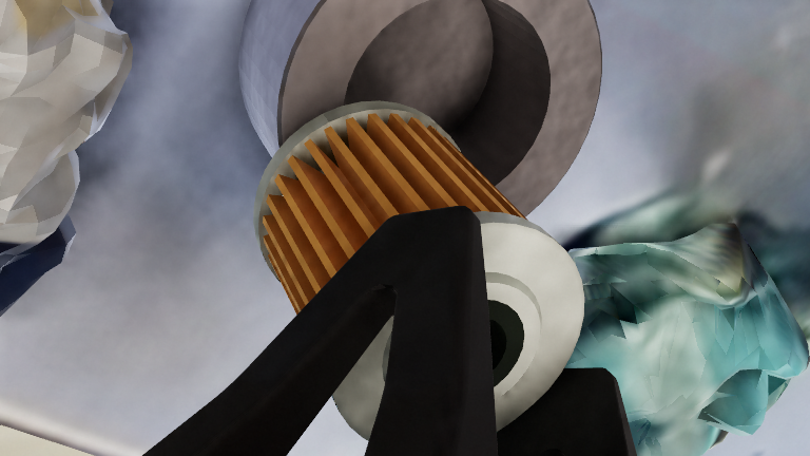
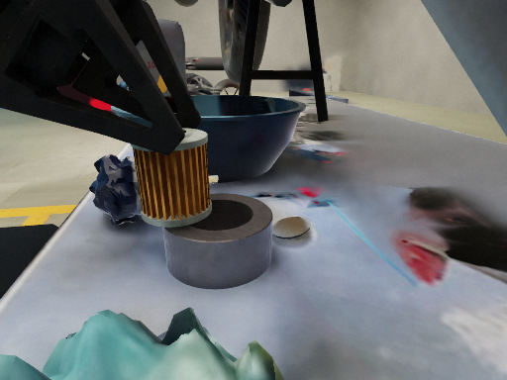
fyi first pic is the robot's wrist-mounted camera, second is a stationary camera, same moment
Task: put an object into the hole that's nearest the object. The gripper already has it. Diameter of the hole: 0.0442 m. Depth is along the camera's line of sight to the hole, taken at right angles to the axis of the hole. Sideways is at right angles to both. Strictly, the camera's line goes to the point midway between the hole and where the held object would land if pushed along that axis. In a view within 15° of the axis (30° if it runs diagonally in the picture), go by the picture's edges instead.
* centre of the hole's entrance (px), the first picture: (450, 107)
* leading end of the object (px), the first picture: (361, 204)
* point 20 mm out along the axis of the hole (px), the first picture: (496, 147)
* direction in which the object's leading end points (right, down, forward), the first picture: [-0.37, -0.48, 0.80]
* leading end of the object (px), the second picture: (177, 210)
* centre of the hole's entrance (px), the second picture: (218, 213)
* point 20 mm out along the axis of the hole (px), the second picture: (217, 183)
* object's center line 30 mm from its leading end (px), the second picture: (172, 165)
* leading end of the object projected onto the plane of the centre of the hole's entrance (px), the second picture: (177, 213)
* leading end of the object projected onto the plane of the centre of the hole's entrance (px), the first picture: (358, 199)
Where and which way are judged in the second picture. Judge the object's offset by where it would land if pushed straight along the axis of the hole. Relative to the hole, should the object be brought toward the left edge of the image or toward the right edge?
It should be brought toward the right edge.
